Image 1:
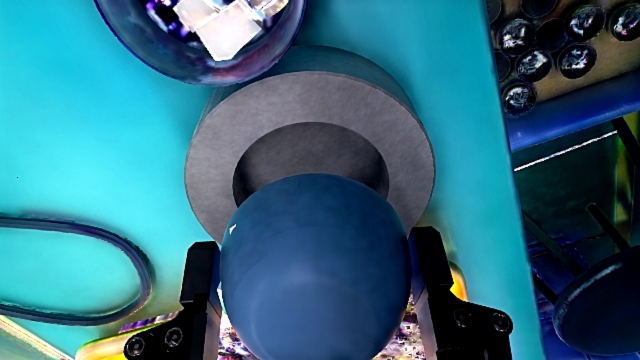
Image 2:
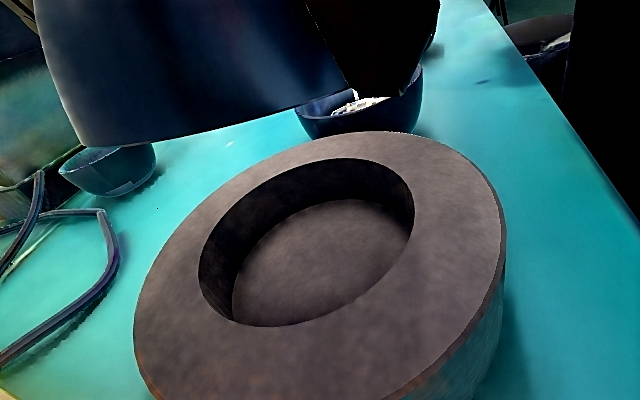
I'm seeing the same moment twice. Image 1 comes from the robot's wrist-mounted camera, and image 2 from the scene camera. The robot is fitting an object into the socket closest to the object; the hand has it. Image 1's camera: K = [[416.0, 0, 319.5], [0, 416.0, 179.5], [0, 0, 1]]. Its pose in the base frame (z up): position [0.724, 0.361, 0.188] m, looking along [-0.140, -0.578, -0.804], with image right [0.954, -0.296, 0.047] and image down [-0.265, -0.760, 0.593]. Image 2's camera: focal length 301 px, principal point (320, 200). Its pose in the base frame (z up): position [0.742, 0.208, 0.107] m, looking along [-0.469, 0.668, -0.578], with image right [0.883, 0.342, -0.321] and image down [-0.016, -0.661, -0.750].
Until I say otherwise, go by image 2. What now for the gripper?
Tilt the object's rear end 9 degrees to the left and 7 degrees toward the viewer, pivoting on its leading end. Move the object 1 mm to the left. Then push it straight in.
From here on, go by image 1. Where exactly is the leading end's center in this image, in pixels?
(315, 256)
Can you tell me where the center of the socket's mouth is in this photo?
(311, 191)
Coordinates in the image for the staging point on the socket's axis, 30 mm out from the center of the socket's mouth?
(314, 243)
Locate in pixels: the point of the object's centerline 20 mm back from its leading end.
(316, 297)
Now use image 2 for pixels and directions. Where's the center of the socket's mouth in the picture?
(300, 221)
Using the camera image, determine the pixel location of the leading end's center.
(242, 96)
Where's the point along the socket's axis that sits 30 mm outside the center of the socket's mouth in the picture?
(253, 129)
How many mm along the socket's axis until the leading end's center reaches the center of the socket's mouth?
37 mm
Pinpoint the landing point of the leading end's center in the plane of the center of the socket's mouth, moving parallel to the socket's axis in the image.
(303, 218)
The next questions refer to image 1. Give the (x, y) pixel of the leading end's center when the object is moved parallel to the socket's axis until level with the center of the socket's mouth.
(311, 188)
